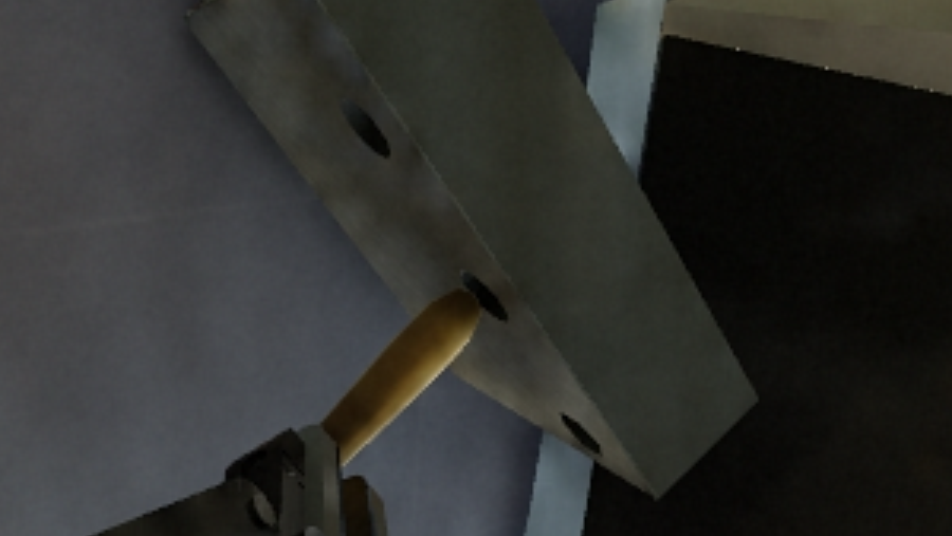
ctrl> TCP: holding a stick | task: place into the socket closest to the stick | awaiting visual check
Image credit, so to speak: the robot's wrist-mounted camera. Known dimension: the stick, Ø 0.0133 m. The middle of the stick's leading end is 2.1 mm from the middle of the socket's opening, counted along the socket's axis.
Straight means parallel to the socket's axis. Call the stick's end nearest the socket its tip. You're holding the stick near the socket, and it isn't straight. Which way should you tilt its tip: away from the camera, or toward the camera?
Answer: toward

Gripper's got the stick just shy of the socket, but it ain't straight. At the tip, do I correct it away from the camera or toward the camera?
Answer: Toward

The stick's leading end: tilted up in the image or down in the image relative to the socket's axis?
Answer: up

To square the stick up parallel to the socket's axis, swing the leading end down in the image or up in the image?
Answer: down

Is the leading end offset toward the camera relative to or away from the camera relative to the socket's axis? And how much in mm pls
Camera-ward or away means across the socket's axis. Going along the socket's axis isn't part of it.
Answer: Can't tell exactly from this view: somewhere between 11 mm toward and 2 mm away. A closer look or another angle would help.
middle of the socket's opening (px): [484, 296]
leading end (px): [472, 296]
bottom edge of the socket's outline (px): [507, 322]
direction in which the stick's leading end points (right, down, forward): [0.67, -0.67, 0.33]
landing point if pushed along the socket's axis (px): [478, 291]
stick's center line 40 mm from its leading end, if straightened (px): [349, 409]
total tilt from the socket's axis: 13 degrees
